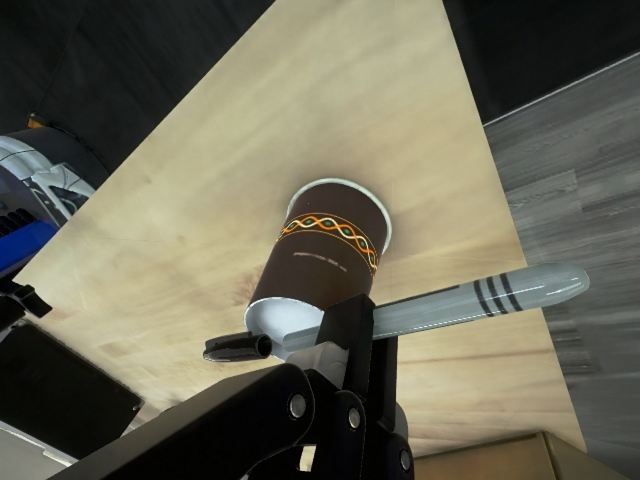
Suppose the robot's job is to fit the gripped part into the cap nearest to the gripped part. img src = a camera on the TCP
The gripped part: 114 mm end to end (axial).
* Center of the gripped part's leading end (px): [289, 342]
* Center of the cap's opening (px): [264, 346]
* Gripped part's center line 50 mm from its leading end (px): [372, 323]
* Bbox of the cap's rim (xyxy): [257, 336, 271, 356]
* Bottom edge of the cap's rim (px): [265, 356]
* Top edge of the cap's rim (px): [263, 335]
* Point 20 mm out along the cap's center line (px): [292, 341]
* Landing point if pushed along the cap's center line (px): [261, 346]
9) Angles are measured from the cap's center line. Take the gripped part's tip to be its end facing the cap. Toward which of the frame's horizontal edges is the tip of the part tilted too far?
Toward the bottom edge
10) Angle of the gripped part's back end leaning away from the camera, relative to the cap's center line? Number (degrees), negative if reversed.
-9.7
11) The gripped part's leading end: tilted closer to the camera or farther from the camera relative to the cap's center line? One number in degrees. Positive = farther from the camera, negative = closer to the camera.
+9.7
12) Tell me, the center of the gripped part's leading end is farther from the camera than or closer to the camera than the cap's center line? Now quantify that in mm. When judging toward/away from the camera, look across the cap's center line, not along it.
Closer, 2.3 mm
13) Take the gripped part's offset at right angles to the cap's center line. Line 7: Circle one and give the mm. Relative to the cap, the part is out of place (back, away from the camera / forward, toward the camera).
Forward, toward the camera, 2.3 mm
